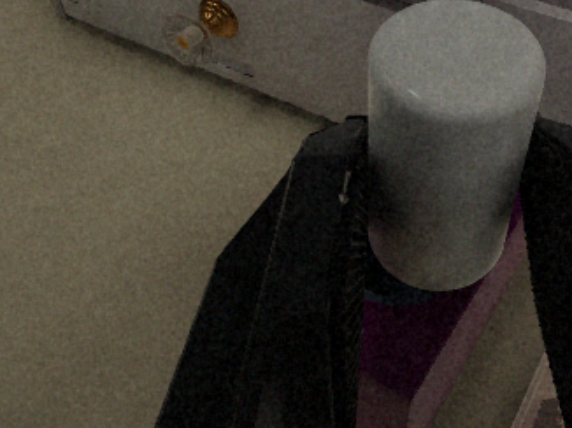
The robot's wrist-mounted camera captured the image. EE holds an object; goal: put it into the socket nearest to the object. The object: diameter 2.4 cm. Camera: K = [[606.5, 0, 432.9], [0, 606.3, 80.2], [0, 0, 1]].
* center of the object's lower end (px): [436, 227]
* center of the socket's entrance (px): [399, 239]
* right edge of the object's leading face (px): [504, 233]
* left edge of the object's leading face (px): [368, 222]
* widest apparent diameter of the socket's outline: 124 px
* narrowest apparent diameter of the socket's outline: 107 px
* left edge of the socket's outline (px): [337, 234]
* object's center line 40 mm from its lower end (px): [456, 61]
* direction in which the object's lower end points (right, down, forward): [-0.06, 0.71, 0.70]
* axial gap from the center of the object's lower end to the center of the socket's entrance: 16.4 mm
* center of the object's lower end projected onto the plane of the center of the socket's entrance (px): [430, 277]
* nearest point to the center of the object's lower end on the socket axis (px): [402, 188]

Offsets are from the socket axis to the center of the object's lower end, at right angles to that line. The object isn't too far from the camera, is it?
No, it isn't.

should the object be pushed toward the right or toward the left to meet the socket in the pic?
toward the left

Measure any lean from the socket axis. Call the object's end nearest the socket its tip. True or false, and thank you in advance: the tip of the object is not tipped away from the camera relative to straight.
False

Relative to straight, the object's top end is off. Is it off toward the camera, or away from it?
toward
